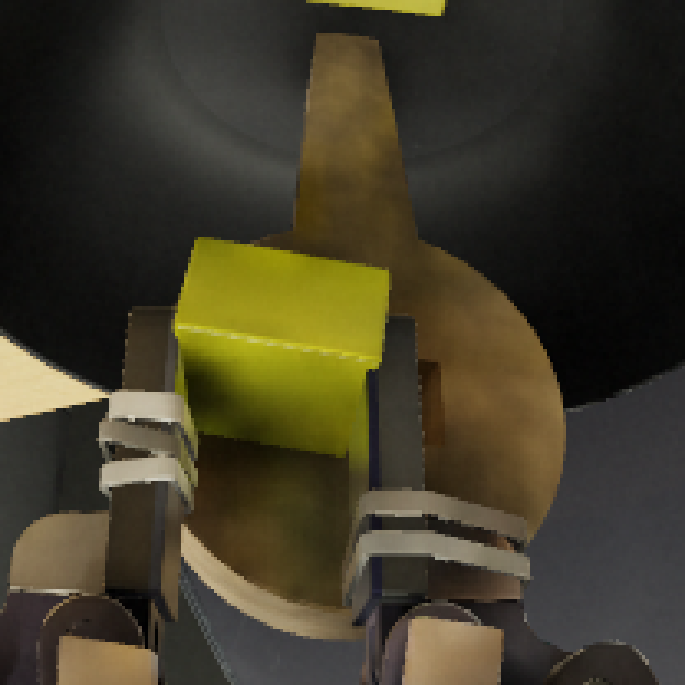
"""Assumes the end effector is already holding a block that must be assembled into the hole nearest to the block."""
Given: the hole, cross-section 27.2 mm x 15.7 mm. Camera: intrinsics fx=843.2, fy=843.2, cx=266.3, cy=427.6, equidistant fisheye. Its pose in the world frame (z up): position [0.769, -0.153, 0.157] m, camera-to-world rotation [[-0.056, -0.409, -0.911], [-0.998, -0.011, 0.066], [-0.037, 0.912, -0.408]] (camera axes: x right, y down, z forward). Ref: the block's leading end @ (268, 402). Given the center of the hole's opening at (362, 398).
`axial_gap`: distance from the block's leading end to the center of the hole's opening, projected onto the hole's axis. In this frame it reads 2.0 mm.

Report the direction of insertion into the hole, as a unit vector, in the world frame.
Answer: [-0.99, 0.13, 0.00]

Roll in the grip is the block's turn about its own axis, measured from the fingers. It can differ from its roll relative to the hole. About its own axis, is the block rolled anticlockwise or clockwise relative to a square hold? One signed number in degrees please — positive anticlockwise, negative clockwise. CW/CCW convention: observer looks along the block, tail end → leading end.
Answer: -8

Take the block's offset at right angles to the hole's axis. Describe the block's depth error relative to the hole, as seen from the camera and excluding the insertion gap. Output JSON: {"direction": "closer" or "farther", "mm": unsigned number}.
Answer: {"direction": "closer", "mm": 6.5}

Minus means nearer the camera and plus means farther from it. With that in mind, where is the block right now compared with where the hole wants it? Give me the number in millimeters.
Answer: -6.5 mm

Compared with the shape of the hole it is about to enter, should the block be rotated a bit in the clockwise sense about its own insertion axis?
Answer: No

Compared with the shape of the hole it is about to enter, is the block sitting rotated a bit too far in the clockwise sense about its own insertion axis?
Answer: Yes

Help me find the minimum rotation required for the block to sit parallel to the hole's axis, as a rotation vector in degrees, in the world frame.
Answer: [0, -2, 0]

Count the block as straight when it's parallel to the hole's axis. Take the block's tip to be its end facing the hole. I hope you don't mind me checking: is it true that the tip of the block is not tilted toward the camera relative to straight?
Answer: No

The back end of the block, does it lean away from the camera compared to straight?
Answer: Yes

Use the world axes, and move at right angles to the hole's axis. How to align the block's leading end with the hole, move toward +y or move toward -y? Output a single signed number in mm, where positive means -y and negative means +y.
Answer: +15.3
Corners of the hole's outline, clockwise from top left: (281, 351), (440, 361), (445, 446), (279, 437)
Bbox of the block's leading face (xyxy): [177, 348, 356, 459]
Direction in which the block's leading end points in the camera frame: [-0.07, 0.44, 0.90]
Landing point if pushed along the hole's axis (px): (267, 408)
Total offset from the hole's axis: 15.7 mm
